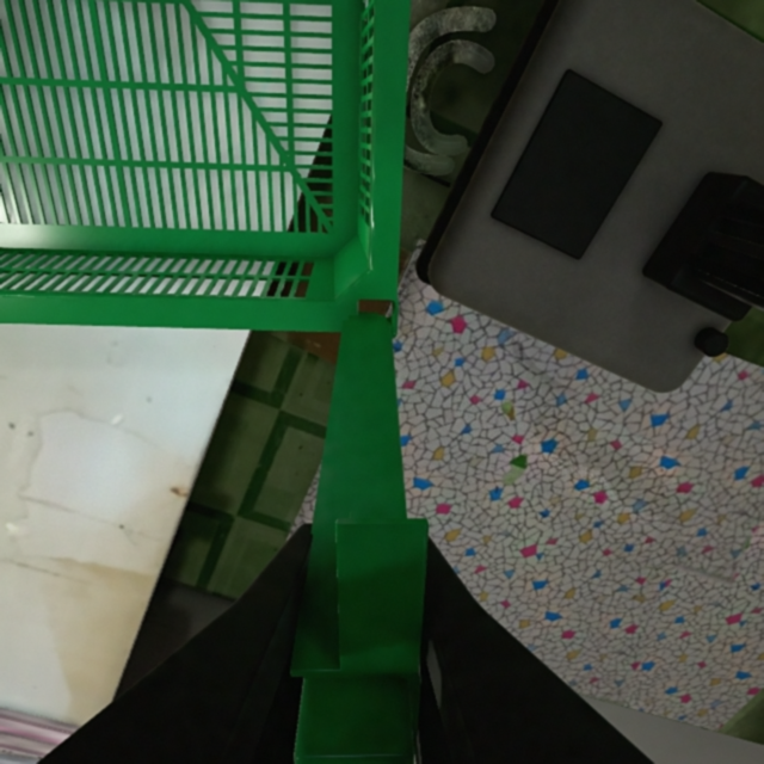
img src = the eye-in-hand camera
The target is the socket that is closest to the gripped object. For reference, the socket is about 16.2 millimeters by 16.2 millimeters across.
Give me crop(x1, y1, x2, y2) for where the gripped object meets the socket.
crop(290, 280, 410, 400)
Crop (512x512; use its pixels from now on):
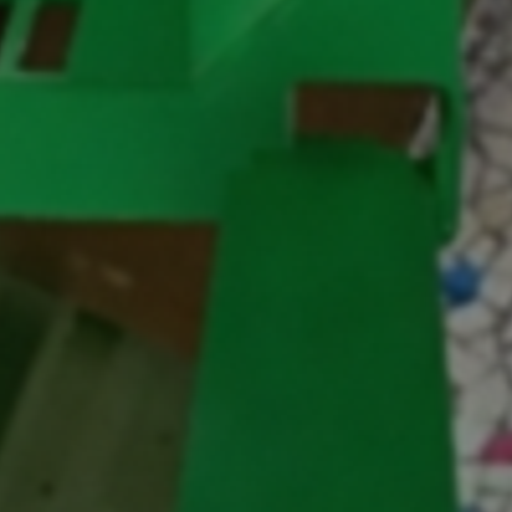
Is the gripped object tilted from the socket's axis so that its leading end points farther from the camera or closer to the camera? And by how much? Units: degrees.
Closer, 1 deg
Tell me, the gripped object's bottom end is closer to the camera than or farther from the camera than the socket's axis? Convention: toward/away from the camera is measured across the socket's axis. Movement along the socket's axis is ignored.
Farther
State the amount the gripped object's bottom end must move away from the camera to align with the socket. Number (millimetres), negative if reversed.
-5
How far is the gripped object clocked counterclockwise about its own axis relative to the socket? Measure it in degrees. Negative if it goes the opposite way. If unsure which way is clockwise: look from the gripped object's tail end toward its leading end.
1
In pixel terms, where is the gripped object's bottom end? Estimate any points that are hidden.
(332, 223)
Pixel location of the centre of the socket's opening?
(367, 160)
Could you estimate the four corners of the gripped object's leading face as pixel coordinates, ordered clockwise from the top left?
(252, 147), (413, 148), (411, 297), (254, 296)
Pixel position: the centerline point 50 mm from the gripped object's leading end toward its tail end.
(326, 450)
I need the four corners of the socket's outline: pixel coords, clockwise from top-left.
(287, 79), (451, 84), (445, 238), (285, 234)
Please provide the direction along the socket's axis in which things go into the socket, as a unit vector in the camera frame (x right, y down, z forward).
[-0.01, -0.42, 0.91]
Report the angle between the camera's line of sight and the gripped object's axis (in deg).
21 deg
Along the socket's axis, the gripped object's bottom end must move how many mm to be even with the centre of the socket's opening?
6 mm
